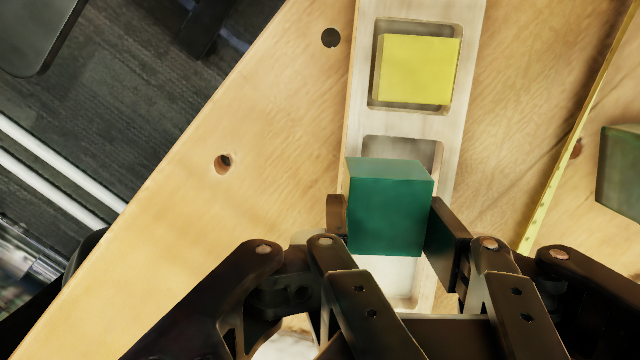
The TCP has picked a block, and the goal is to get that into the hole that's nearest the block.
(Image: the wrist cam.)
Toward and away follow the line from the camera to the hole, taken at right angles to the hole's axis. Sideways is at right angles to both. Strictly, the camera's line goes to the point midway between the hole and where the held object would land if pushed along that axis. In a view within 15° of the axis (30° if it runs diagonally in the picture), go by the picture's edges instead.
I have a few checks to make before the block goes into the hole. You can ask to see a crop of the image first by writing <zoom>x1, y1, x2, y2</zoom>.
<zoom>220, 60, 490, 330</zoom>
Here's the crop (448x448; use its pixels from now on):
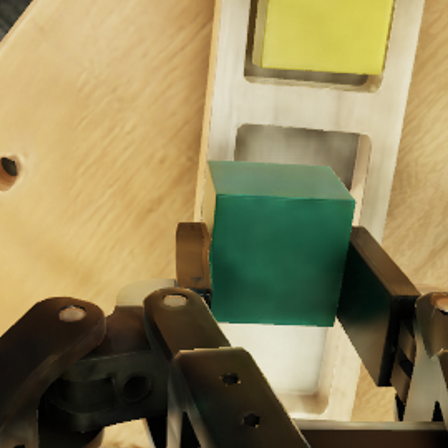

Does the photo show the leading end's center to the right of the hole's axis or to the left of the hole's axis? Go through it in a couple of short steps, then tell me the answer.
Leading end at [261, 222], hole at [296, 196]
Gap along the axis ≈ 14.3 mm
Pushed straight in, it lands at [254, 206]
Its miss has a component of 41.0 px to the left
Scale that way ≈ 3.54 px/mm
Offset = 41.0 / 3.54 = 11.6 mm
Final answer: left

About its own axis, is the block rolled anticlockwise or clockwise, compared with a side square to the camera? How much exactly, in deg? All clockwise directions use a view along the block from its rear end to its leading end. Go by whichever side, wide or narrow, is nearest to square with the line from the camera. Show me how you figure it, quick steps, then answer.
Across its leading end, its midline runs from [201, 219] to [321, 224]
Square to the camera, that would run from [205, 243] to [319, 200]
So it's rolled about 26° clockwise
Final answer: clockwise, 26°

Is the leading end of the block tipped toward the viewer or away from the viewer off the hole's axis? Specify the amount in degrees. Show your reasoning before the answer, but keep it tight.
If it were straight, the block would be seen about 20° from end-on
It's seen about 26° from end-on
Its rear end leans 26 - 20 = 6° away from the viewer, so its leading end points toward the viewer
Final answer: toward, 6°

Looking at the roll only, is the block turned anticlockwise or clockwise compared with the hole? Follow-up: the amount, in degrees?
anticlockwise, 1°

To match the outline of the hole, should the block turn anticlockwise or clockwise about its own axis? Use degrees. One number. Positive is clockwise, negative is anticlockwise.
1
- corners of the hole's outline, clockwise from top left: [237, 122], [374, 133], [351, 266], [222, 256]
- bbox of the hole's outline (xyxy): [222, 122, 374, 266]
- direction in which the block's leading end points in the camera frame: [-0.03, -0.38, 0.92]
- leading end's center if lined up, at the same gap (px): [306, 211]
